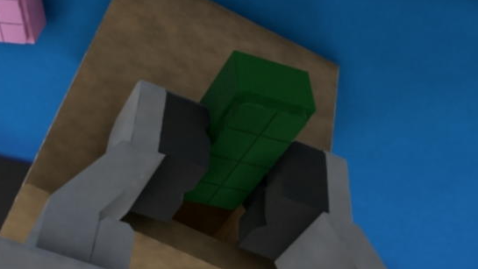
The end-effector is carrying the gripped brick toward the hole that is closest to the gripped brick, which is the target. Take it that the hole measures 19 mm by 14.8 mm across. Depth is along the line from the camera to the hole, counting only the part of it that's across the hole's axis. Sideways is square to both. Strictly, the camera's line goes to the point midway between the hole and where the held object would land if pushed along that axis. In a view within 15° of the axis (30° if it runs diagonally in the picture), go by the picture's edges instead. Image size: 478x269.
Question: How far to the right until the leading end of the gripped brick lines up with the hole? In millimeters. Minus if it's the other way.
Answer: 2.4

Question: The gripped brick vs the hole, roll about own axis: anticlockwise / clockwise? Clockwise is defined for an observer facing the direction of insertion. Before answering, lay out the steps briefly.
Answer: Across its leading end, its midline runs from [165, 176] to [235, 192]
Matched to the hole, that would run from [166, 169] to [235, 200]
So it's rolled about 15° anticlockwise
Answer: Anticlockwise

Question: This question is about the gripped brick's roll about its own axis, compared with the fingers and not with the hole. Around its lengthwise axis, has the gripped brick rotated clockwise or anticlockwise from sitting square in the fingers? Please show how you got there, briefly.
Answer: Across its leading end, its midline runs from [165, 176] to [235, 192]
Square in the fingers, that would run from [165, 172] to [236, 197]
So it's rolled about 8° anticlockwise
Answer: Anticlockwise

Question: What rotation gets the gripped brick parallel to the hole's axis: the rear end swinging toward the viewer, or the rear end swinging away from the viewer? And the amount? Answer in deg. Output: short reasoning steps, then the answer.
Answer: Leading end at [201, 184]
30 mm back along its center line: [271, 90]
If it were straight, that would be at [271, 93]
The difference has a component of 2.9 px away from the viewer
At about 3.48 px/mm, that's 2.9 / 3.48 = 0.8 mm
Its rear end leans asin(0.8 / 30) = 2° that way, so its leading end points toward the viewer
Answer: 2° toward

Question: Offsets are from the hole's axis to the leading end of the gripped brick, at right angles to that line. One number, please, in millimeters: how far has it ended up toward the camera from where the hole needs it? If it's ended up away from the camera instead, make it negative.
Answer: -0.7 mm

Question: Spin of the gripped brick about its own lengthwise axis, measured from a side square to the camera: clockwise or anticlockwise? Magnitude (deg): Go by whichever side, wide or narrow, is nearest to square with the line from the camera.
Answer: 32° anticlockwise

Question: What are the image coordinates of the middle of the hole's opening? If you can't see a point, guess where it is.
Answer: [203, 202]

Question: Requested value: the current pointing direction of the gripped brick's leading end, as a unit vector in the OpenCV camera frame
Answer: [-0.43, 0.65, 0.63]

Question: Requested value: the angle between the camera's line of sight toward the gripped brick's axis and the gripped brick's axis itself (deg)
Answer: 45

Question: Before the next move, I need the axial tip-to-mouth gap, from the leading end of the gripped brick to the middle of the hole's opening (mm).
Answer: 3.0

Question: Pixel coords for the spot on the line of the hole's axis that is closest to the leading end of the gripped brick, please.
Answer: [209, 194]

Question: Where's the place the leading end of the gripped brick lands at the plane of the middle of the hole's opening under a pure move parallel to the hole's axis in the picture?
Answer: [195, 192]
